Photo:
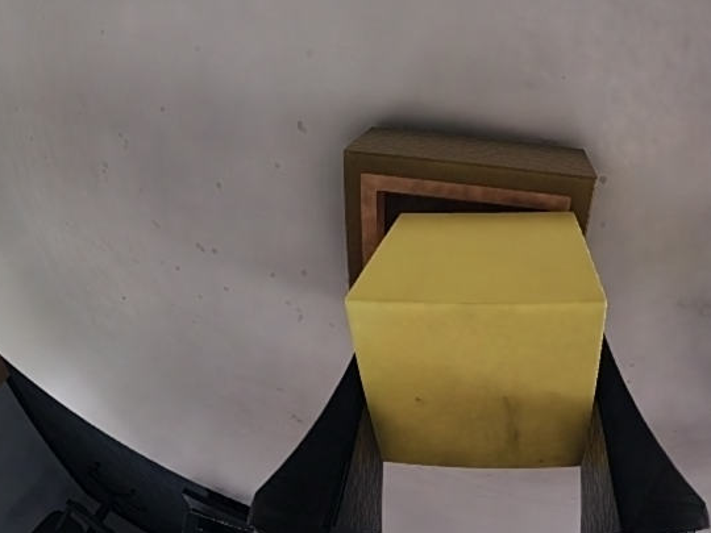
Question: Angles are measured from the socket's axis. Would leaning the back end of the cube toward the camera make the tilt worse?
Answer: Yes

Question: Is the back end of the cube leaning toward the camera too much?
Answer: Yes

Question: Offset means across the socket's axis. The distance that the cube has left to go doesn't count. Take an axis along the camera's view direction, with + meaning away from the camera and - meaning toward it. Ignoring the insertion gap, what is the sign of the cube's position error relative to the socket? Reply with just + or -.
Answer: +

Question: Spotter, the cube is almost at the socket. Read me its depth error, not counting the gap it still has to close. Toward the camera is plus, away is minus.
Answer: -1.7 mm

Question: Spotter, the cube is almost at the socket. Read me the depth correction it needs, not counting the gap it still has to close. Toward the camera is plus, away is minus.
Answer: +1.7 mm

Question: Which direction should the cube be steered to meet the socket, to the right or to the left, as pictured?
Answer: It should be steered to the left.

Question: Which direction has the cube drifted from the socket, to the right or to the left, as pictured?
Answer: It has drifted to the right.

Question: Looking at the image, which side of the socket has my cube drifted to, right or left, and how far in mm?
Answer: Right, 12.2 mm

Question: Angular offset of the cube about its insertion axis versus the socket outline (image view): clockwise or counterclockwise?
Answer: counterclockwise

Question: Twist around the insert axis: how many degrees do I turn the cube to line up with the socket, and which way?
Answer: 7.3°, clockwise

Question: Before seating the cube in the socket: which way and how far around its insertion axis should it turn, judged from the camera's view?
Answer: clockwise 7.3°
